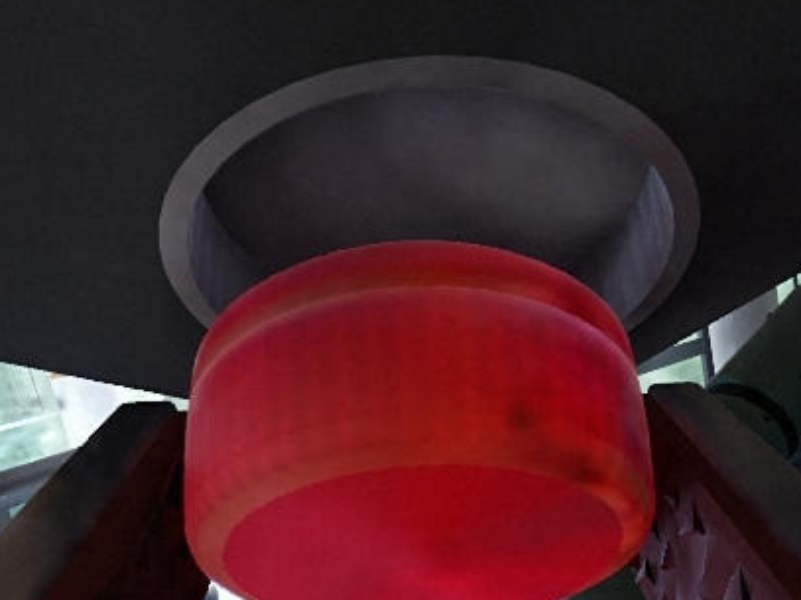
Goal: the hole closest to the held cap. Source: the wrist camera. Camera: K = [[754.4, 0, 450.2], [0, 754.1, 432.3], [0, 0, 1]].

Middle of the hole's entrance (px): (433, 276)
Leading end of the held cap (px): (416, 396)
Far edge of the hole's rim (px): (436, 384)
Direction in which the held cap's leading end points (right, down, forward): [-0.07, -0.84, 0.53]
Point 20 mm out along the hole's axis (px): (446, 483)
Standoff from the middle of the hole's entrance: 8 mm
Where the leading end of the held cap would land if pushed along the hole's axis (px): (413, 325)
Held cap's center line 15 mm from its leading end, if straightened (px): (423, 547)

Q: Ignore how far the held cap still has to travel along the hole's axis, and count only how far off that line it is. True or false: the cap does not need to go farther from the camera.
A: True

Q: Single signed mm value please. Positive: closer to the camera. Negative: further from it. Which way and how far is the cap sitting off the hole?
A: -8

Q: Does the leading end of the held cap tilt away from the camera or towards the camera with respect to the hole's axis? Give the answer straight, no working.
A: Away
